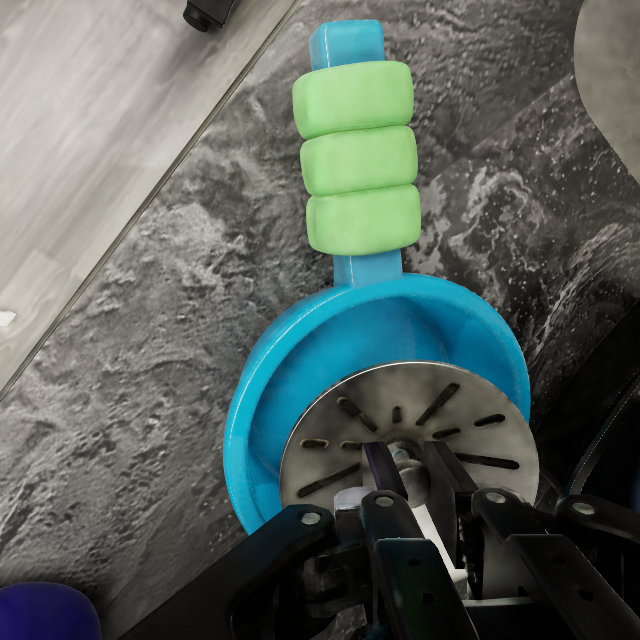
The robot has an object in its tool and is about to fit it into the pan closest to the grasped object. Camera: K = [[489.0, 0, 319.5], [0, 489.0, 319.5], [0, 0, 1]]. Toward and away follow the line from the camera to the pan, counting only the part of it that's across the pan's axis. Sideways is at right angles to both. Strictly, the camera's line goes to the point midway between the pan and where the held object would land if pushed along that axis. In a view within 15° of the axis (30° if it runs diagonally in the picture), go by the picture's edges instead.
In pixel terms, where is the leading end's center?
[399, 454]
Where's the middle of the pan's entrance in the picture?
[394, 440]
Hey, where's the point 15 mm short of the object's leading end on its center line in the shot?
[406, 478]
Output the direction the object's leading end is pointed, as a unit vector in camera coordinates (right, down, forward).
[-0.01, -0.25, 0.97]
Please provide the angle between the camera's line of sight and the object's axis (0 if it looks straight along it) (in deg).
31 degrees
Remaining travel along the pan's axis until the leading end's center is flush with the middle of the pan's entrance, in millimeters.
2.8 mm
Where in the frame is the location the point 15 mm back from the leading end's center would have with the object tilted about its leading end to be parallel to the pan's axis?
[420, 477]
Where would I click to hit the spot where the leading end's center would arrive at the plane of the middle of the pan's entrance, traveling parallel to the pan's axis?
[395, 451]
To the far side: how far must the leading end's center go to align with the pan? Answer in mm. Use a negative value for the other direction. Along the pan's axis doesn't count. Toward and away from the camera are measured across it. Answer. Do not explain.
-3.7
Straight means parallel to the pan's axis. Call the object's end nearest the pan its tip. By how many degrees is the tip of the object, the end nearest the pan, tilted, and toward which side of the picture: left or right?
13° to the right
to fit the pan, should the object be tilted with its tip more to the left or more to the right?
left
